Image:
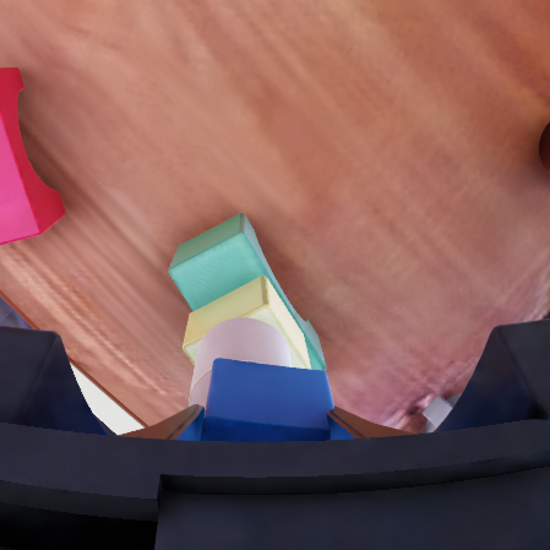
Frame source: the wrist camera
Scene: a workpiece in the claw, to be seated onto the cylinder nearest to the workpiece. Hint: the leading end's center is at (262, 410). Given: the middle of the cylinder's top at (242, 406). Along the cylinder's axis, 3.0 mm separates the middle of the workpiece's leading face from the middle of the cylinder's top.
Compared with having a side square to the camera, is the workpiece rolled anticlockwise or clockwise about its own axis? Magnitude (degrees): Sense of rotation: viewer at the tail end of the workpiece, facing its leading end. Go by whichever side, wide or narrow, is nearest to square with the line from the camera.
clockwise, 10 degrees

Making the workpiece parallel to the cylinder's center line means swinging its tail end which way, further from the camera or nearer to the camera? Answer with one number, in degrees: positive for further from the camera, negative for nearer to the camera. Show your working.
If it were straight, the workpiece would be seen about 31° from end-on
It's seen about 32° from end-on
Its tail end leans 32 - 31 = 1° further from the camera, so its leading end points nearer to the camera
Answer: -1

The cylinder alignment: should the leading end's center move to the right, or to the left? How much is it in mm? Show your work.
Leading end at (262, 410), cylinder at (242, 406)
Gap along the axis ≈ 3.0 mm
Pushed straight on, it lands at (262, 405)
Its miss has a component of 19.2 px to the right
Scale that way ≈ 3.82 px/mm
Offset = 19.2 / 3.82 = 5.0 mm
Answer: left, 5.0 mm

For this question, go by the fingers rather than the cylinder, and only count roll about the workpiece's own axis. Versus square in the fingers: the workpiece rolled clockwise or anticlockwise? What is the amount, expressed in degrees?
clockwise, 9 degrees
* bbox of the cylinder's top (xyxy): [188, 360, 297, 448]
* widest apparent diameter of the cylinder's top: 109 px
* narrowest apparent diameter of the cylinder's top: 88 px
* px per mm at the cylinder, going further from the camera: 3.1
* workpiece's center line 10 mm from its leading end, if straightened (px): (263, 430)
